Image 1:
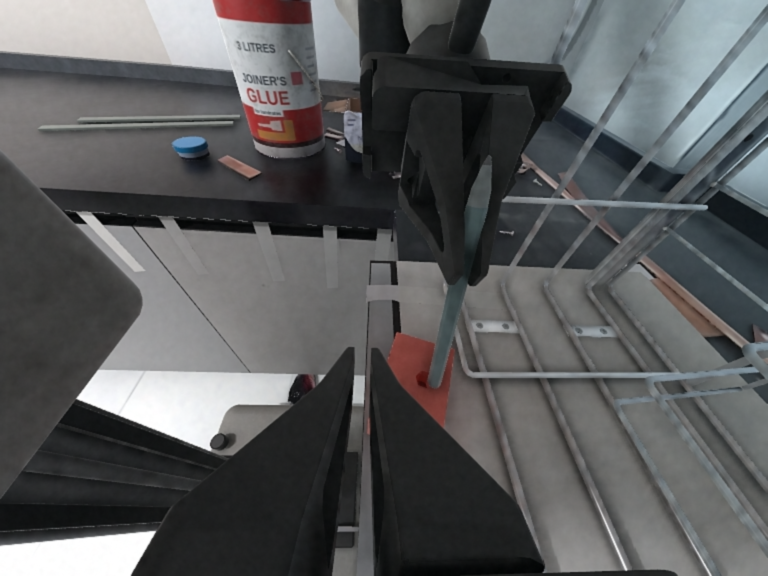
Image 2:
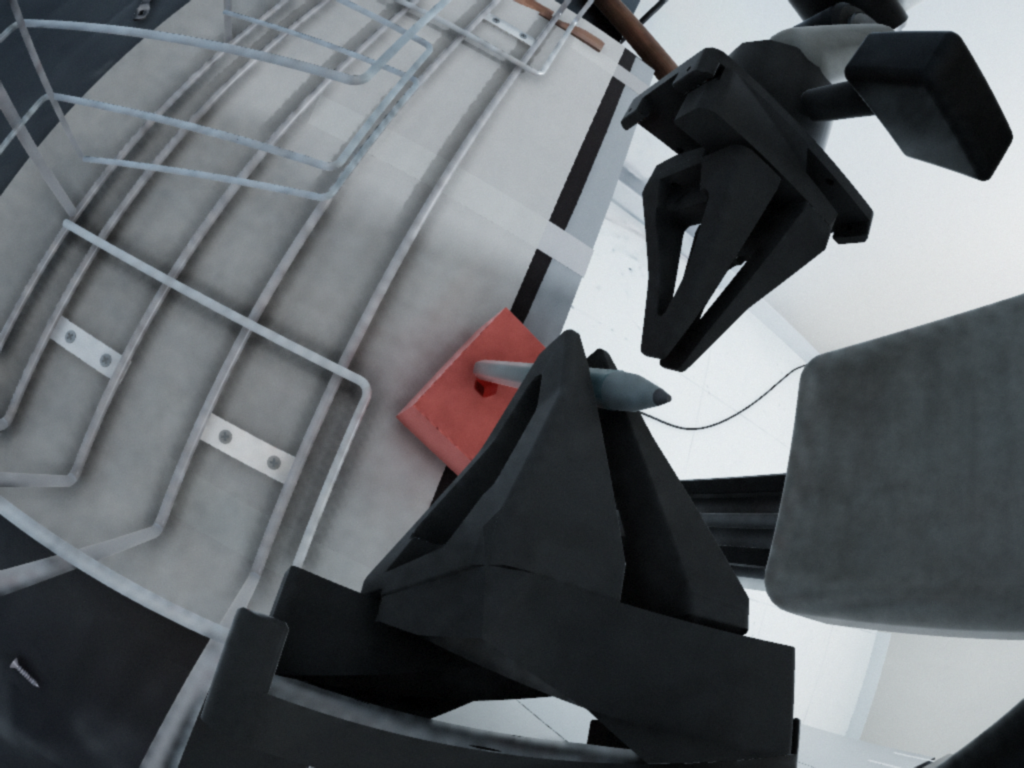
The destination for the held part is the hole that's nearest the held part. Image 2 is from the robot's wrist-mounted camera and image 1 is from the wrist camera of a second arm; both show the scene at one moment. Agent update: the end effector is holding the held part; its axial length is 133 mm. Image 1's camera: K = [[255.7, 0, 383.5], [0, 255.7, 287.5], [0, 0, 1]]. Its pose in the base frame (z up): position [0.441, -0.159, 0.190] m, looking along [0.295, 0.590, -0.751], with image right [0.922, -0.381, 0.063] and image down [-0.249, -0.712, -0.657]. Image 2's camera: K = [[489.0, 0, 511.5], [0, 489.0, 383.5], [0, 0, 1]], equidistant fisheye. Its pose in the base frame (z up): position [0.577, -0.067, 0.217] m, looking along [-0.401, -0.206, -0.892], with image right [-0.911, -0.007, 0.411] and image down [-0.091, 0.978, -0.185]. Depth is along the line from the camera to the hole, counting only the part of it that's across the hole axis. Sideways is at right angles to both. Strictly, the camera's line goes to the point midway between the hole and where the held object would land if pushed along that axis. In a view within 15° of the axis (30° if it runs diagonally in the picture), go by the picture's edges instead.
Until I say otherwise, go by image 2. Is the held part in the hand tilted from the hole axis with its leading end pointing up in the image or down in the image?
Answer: Up

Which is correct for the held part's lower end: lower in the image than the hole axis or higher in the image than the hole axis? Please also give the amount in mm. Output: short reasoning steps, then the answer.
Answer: Leading end at (482, 369), hole at (486, 384)
Gap along the axis ≈ 3.5 mm
Pushed straight in, it lands at (479, 371)
Its miss has a component of 15.0 px up in the image
Scale that way ≈ 2.28 px/mm
Offset = 15.0 / 2.28 = 6.6 mm
So: Higher, 6.6 mm

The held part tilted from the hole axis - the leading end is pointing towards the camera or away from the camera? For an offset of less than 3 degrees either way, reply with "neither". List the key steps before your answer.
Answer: Leading end at (482, 369)
50 mm back along its center line: (519, 375)
If it were straight, that would be at (534, 338)
The difference has a component of 28.1 px towards the camera
At about 2.57 px/mm, that's 28.1 / 2.57 = 10.9 mm
Its back end leans asin(10.9 / 50) = 13° that way, so its leading end points away from the camera
So: Away
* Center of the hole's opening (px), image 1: (424, 379)
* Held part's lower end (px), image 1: (433, 383)
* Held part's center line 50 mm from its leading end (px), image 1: (448, 325)
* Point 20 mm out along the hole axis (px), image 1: (430, 366)
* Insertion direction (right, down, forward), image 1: [-0.06, 0.66, 0.75]
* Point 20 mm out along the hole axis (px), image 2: (504, 375)
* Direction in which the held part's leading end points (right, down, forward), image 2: [-0.31, -0.07, 0.95]
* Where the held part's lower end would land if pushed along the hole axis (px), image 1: (432, 385)

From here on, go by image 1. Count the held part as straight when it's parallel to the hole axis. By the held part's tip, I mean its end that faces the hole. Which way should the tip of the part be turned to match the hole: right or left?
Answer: Left

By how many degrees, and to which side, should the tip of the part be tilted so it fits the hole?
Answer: 9° to the left
